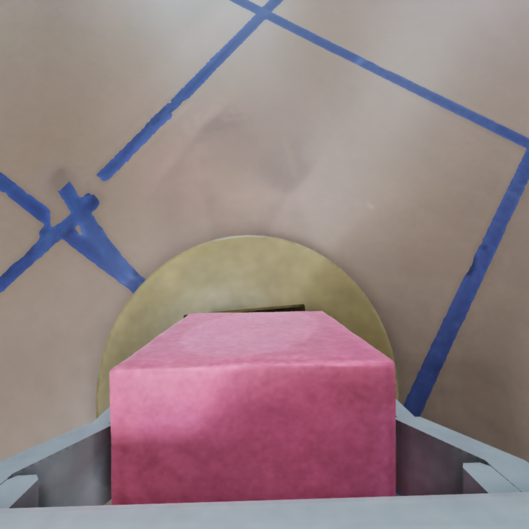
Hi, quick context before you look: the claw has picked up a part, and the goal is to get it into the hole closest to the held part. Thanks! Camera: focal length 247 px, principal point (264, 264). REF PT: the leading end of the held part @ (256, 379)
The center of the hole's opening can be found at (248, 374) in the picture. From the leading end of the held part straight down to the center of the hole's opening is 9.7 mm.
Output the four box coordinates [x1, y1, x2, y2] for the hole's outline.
[182, 303, 321, 457]
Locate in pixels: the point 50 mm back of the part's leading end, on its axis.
(255, 476)
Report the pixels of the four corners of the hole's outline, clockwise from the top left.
(182, 314), (304, 303), (321, 443), (182, 457)
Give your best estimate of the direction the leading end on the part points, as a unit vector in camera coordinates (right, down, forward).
[-0.02, 0.01, 1.00]
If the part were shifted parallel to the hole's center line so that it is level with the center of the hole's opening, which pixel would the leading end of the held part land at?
(257, 375)
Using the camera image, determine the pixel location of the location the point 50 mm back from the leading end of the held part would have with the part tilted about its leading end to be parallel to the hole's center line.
(251, 418)
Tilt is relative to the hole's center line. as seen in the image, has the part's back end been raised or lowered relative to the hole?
it's been lowered.
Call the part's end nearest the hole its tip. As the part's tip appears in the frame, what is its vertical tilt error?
Tip tilted up
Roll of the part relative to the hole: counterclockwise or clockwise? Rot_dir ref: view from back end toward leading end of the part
Clockwise
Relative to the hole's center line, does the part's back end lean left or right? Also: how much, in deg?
Right, 1 degree
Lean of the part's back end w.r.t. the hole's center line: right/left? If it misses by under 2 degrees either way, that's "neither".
neither
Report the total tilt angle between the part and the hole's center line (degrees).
15 degrees
